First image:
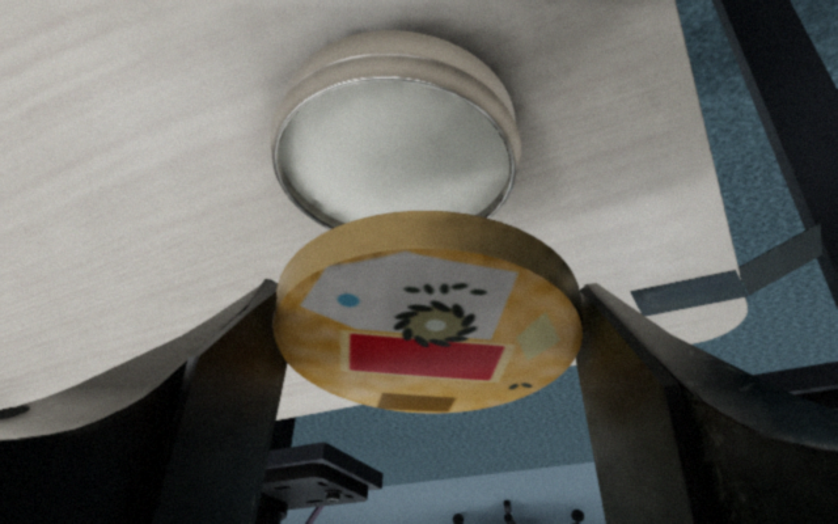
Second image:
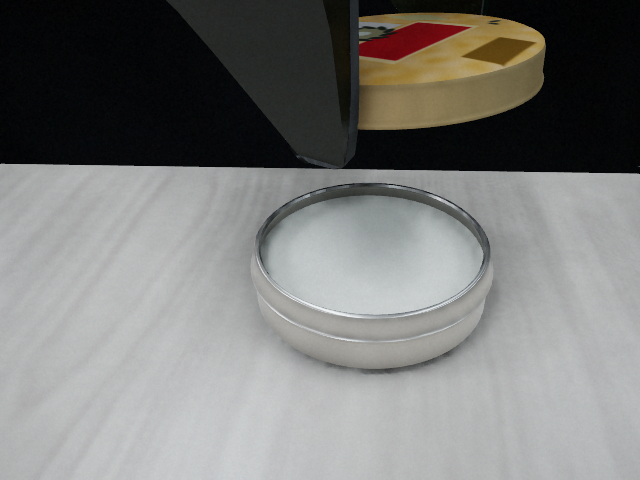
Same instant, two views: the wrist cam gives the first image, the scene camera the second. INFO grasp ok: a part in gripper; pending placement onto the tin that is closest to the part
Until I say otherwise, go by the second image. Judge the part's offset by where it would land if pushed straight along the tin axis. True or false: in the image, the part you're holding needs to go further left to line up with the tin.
True

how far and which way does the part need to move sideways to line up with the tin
5.4 mm left

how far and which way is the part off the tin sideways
5.4 mm right

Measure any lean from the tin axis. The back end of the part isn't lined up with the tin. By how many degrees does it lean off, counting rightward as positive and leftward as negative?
-3°

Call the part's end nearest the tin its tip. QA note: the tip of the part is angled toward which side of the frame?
Right

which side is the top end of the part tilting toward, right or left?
left

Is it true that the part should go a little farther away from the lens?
No

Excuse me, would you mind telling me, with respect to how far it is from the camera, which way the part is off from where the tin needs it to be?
Too far from the camera

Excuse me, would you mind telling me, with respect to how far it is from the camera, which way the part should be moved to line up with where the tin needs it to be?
Nearer the camera

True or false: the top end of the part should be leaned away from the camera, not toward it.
False

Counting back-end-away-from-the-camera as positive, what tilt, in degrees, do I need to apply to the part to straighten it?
-2 degrees

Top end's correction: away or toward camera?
toward
